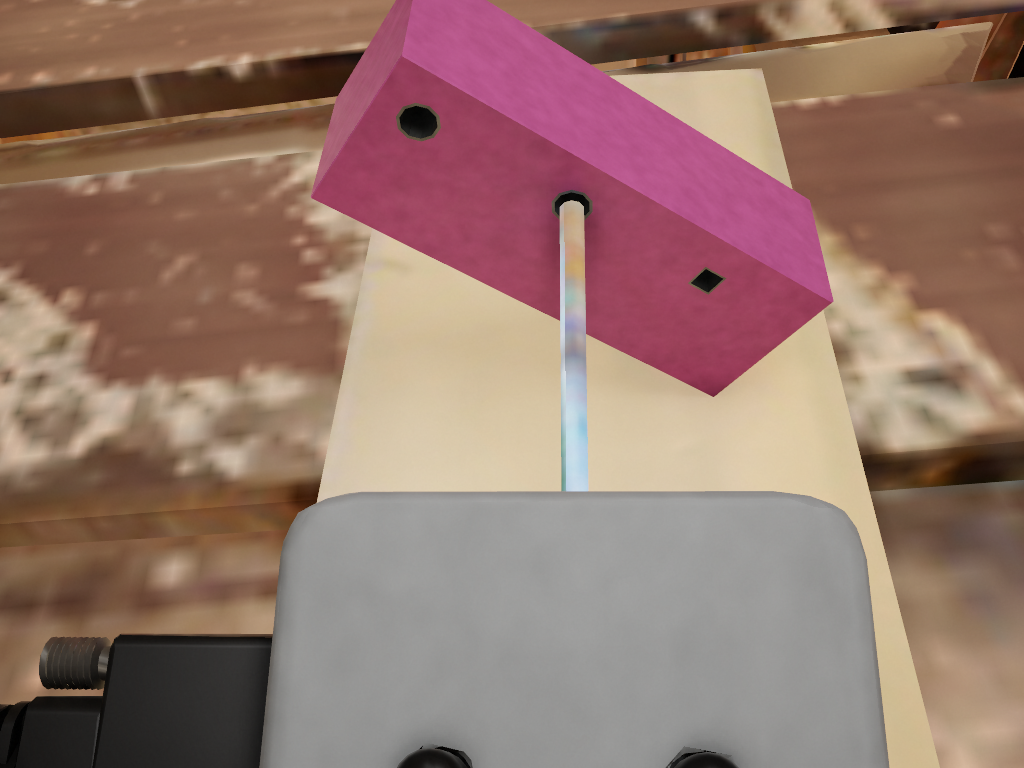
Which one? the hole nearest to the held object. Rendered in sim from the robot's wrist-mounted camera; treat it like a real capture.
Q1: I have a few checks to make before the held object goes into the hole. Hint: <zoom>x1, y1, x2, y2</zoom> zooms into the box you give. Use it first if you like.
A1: <zoom>530, 150, 670, 290</zoom>
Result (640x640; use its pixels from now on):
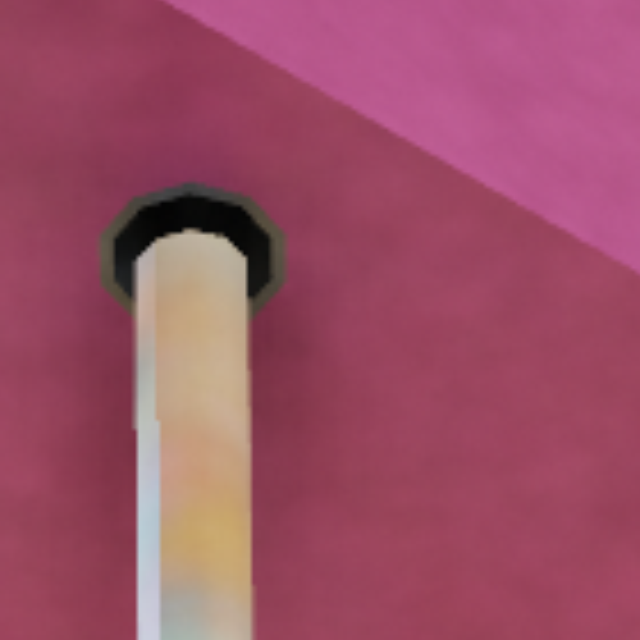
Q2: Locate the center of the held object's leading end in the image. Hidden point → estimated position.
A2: [191, 251]
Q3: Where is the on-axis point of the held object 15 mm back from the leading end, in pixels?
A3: [193, 446]
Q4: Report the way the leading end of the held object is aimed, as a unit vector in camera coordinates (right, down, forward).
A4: [0.03, -0.81, 0.58]
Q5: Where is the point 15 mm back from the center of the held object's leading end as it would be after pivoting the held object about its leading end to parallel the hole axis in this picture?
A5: [191, 426]
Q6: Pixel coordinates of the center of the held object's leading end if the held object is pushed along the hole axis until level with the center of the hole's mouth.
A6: [191, 237]
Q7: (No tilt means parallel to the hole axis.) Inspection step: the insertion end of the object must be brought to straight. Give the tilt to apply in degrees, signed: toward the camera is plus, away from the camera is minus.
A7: -5.8°
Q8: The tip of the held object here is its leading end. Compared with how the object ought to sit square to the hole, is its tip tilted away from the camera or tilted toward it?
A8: Toward it
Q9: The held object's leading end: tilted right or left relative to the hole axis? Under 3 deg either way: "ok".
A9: ok
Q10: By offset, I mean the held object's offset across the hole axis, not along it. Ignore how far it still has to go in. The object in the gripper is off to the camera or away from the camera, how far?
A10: To the camera, 1.6 mm.
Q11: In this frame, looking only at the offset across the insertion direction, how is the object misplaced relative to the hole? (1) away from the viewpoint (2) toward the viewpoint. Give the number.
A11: 2
